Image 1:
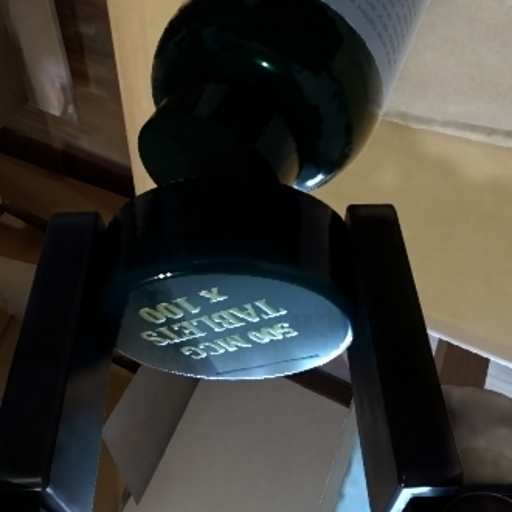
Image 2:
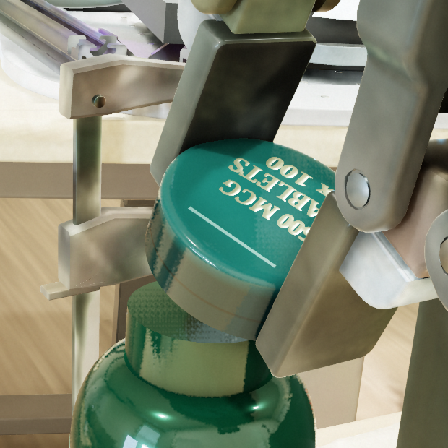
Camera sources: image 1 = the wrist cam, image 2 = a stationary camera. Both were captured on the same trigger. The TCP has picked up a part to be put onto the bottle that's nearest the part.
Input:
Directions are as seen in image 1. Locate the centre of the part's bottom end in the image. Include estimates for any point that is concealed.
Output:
(228, 249)
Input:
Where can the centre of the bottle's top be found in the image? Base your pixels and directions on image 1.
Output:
(207, 175)
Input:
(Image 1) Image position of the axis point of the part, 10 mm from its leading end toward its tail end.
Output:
(226, 306)
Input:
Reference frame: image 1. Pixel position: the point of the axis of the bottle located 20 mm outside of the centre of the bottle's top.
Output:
(152, 260)
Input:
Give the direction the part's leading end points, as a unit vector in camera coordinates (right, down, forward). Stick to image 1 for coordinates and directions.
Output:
[0.02, -0.72, 0.69]
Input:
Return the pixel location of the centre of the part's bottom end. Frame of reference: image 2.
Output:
(249, 260)
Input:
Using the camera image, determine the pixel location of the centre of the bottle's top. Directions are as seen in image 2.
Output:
(204, 307)
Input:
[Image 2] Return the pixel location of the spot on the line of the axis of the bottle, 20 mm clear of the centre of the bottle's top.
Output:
(212, 212)
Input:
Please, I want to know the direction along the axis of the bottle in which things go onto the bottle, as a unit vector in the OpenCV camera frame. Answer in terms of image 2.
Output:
[-0.08, 0.95, 0.29]
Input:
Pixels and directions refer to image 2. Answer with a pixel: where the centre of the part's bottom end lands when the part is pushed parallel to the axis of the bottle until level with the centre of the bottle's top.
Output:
(242, 329)
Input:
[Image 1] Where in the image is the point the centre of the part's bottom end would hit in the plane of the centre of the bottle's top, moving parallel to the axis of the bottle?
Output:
(262, 187)
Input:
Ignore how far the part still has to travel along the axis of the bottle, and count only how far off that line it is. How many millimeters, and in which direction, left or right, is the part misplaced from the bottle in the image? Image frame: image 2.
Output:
7.7 mm, right
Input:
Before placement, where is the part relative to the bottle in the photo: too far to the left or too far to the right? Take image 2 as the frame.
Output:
It's too far to the right.
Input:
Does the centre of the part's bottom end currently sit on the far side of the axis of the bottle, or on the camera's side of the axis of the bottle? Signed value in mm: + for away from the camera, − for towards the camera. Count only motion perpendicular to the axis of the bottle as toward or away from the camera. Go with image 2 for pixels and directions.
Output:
-8.2
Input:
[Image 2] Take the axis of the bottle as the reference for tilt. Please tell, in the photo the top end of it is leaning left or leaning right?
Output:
right
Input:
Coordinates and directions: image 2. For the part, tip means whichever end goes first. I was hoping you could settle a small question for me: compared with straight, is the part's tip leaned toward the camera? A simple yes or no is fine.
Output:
No
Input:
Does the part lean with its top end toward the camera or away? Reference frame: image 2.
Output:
toward
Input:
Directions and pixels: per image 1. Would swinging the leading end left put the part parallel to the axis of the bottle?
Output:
No
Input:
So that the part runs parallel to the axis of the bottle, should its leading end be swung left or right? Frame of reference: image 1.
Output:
Right
